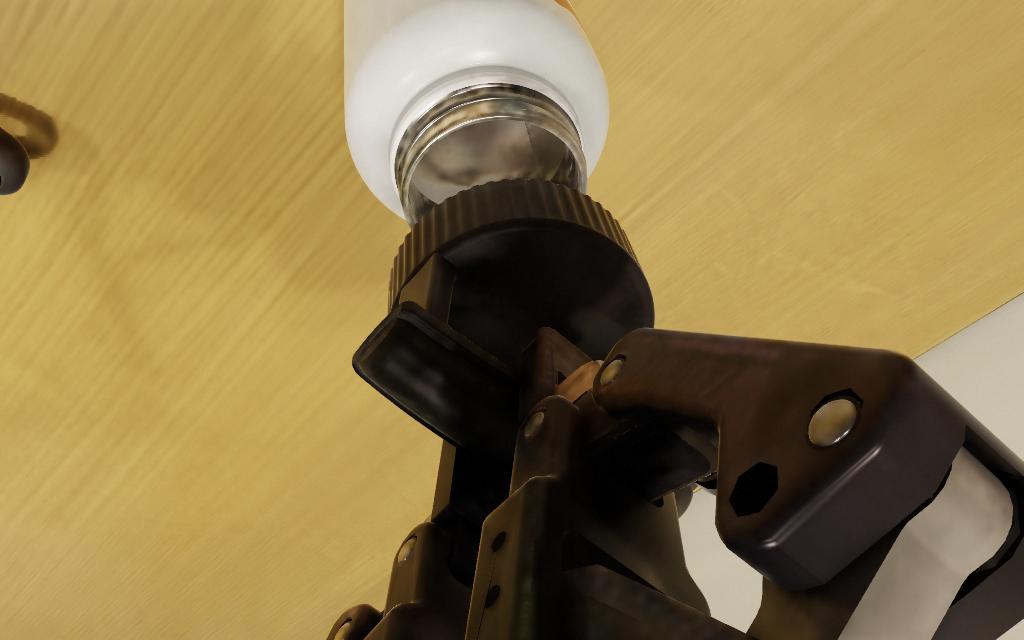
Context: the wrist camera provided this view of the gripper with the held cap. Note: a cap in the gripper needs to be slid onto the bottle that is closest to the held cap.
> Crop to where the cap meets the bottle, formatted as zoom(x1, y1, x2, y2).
zoom(320, 60, 740, 480)
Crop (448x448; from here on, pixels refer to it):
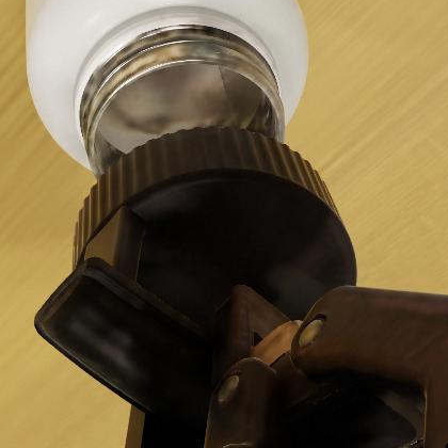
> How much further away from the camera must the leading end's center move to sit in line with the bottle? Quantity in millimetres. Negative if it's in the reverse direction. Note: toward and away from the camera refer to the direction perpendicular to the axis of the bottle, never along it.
0
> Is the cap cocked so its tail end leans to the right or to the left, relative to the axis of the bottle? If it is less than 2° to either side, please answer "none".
none
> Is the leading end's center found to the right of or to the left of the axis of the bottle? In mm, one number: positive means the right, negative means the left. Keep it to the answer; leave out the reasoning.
0
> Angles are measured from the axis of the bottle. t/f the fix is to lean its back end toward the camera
false
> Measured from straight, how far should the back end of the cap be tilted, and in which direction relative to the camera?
11°, away from the camera
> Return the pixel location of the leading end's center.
(206, 244)
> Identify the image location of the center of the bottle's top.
(187, 146)
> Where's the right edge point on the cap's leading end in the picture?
(335, 218)
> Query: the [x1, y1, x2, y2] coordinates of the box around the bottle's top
[86, 58, 285, 220]
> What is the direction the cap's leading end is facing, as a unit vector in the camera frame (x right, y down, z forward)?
[-0.11, -0.59, 0.80]
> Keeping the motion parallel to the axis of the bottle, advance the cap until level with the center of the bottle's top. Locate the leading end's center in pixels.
(186, 146)
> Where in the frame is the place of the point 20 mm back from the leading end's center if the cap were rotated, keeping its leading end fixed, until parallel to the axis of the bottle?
(218, 302)
